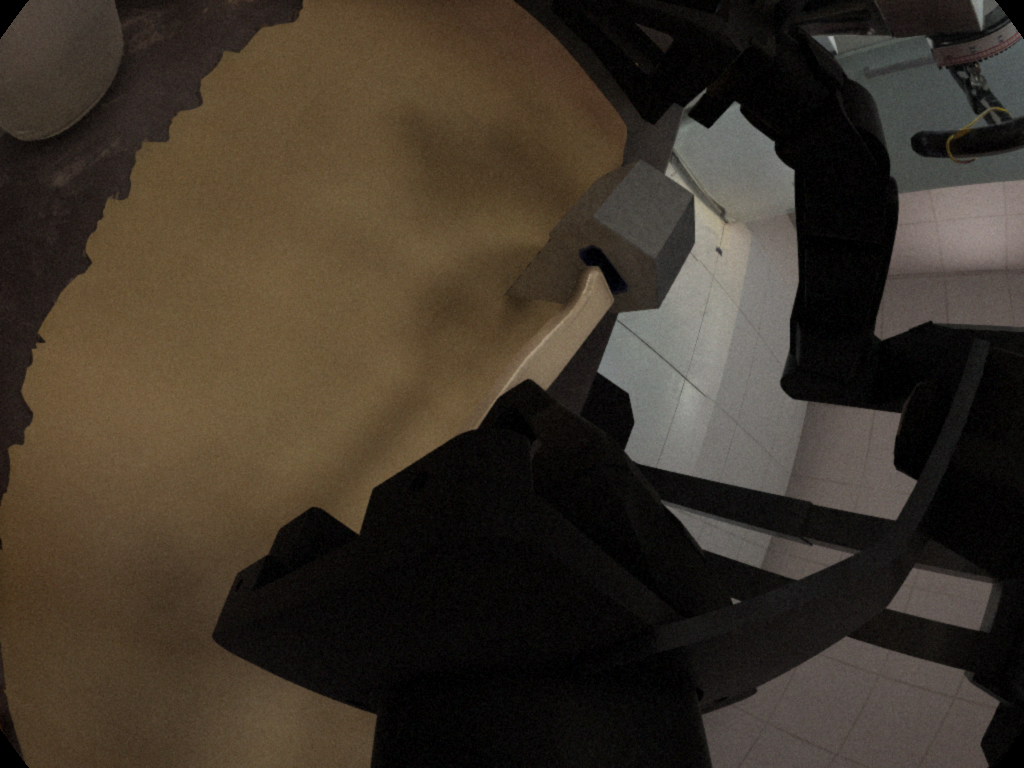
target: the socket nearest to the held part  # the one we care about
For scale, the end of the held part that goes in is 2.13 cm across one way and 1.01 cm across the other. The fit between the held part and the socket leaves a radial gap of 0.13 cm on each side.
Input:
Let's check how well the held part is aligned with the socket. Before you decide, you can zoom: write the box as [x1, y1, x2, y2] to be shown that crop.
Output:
[450, 200, 670, 420]
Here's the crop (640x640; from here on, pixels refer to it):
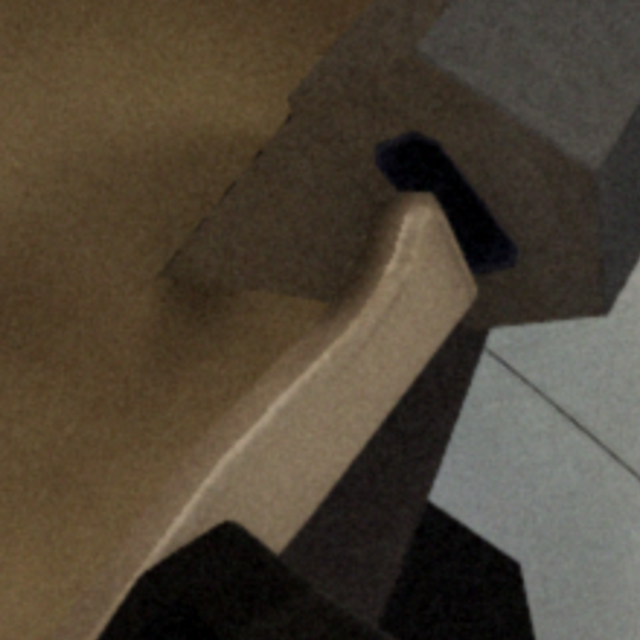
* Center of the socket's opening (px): (446, 206)
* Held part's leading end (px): (440, 238)
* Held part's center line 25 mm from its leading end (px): (341, 360)
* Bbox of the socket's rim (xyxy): [381, 138, 511, 269]
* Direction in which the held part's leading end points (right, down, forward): [0.62, -0.75, 0.26]
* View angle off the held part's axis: 57°
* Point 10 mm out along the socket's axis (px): (413, 252)
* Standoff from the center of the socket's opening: 5.4 mm
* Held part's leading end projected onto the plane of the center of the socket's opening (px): (458, 214)

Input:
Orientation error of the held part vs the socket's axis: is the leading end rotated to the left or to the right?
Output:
Right

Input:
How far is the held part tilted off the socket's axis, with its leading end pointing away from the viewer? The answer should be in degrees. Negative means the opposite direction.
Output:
-2

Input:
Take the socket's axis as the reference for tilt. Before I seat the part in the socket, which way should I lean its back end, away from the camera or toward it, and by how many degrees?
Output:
Toward the camera, by 2 degrees.

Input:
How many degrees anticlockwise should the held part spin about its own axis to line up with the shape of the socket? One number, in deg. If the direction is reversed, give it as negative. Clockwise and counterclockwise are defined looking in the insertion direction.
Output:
17

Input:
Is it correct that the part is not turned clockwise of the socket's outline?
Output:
No

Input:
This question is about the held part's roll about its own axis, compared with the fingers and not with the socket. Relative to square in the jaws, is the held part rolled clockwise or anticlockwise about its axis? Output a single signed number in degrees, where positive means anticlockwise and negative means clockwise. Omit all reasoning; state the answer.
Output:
-15
